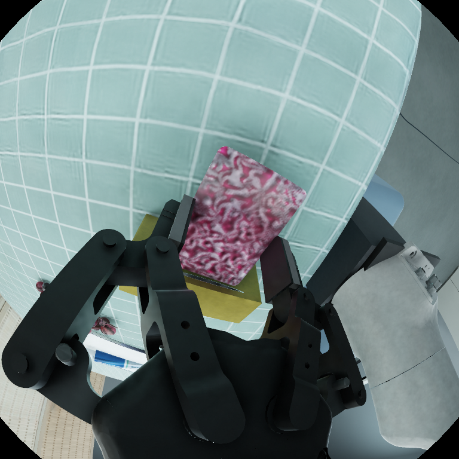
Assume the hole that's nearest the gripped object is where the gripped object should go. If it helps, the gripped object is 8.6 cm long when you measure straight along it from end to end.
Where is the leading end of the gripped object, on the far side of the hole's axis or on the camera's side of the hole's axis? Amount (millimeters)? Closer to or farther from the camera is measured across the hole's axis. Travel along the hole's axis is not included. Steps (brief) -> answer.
Leading end at [201, 275], hole at [204, 280]
Gap along the axis ≈ 2.2 mm
Pushed straight in, it lands at [200, 277]
Its miss has a component of 0.4 px away from the camera
Scale that way ≈ 1.01 px/mm
Offset = 0.4 / 1.01 = 0.4 mm
=> far side, 0.4 mm
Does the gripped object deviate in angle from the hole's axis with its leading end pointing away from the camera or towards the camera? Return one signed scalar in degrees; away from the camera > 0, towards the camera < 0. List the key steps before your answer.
If it were straight, the gripped object would be seen about 43° from end-on
It's seen about 47° from end-on
Its rear end leans 47 - 43 = 4° away from the camera, so its leading end points towards the camera
=> -4
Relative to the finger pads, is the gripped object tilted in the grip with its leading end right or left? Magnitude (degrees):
0°
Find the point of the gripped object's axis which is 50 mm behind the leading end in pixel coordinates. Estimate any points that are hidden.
[236, 221]
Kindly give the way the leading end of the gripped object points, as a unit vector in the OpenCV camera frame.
[-0.47, 0.75, 0.47]
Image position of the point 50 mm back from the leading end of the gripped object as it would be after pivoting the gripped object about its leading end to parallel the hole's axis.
[234, 223]
